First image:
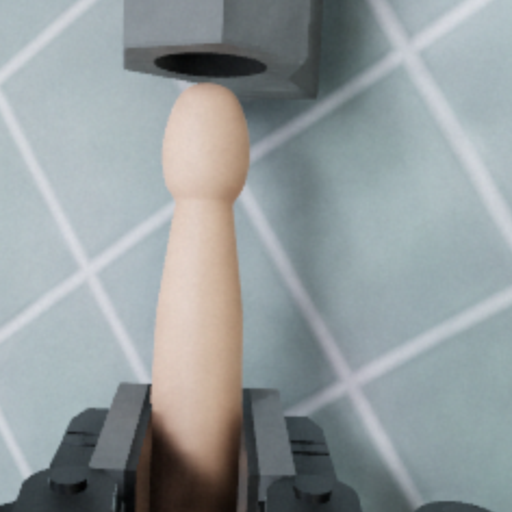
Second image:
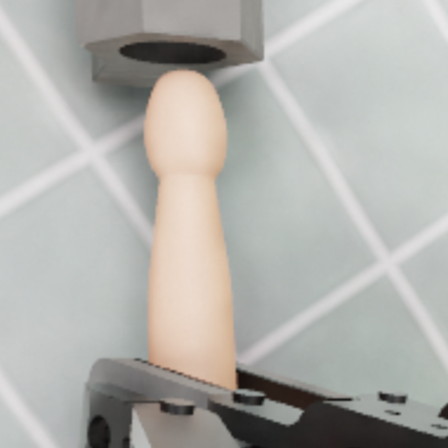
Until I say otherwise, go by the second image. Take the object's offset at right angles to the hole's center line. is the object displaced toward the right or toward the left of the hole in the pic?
toward the right

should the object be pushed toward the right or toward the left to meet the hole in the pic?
toward the left

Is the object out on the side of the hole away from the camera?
No

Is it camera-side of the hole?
Yes.
